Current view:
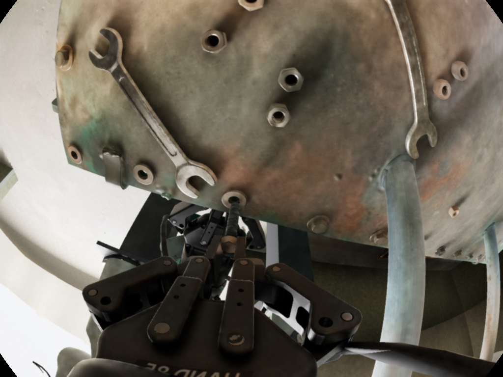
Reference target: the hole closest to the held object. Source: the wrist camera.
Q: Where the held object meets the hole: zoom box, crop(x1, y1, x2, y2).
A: crop(210, 170, 310, 270)
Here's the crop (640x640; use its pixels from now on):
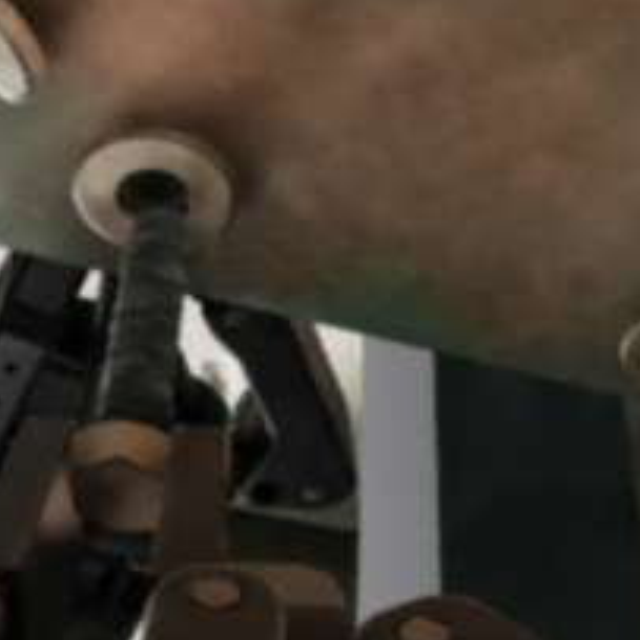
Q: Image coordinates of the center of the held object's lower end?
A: [161, 226]
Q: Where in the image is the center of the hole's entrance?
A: [154, 197]
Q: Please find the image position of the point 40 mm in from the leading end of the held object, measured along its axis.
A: [128, 456]
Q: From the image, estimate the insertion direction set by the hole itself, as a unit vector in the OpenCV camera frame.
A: [0.06, -0.63, 0.78]
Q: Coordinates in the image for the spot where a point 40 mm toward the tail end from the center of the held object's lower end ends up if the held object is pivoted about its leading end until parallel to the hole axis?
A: [122, 452]
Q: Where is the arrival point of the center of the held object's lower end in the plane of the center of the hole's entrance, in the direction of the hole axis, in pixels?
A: [163, 213]
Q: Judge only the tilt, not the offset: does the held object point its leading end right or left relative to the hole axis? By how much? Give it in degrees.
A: left, 1°
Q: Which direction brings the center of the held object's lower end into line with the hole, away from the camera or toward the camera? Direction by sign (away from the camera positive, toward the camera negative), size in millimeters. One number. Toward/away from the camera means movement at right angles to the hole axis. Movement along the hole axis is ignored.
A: -3
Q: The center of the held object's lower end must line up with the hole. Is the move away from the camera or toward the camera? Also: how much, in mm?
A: toward, 3 mm
